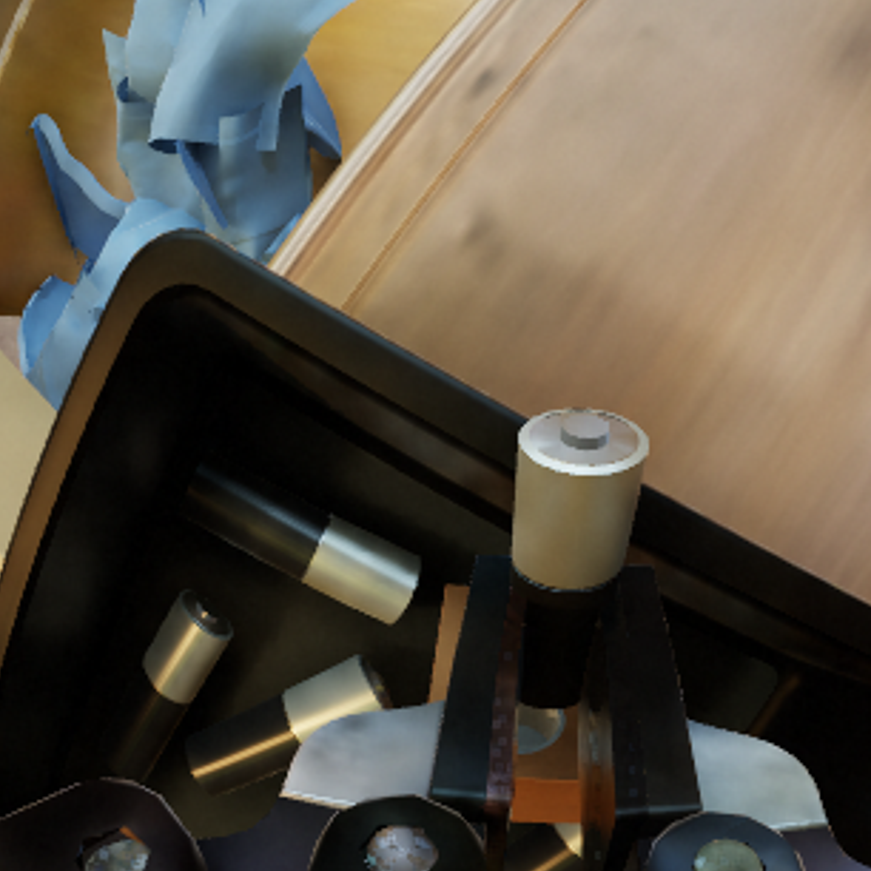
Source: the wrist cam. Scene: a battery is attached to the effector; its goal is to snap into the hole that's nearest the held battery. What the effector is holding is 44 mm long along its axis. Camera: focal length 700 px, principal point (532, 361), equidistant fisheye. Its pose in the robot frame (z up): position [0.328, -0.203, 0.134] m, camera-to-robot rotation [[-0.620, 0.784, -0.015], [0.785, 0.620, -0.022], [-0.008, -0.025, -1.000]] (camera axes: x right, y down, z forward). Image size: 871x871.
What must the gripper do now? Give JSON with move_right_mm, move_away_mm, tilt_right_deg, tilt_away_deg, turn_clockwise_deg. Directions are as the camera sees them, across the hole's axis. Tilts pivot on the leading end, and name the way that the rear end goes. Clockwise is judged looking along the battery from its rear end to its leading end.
{"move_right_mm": -4.3, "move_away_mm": 1.9, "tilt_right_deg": 1, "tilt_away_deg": 1, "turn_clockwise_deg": 0}
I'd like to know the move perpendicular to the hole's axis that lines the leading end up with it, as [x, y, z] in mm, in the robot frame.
[1.3, -4.2, -1.8]
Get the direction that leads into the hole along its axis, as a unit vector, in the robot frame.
[0.70, 0.45, -0.56]
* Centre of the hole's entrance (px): (512, 718)
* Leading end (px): (549, 682)
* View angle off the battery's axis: 30.9°
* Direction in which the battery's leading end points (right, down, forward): [-0.06, 0.84, 0.55]
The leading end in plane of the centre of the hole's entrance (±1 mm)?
No
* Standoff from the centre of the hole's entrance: 1.54 cm
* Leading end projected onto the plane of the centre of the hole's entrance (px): (539, 733)
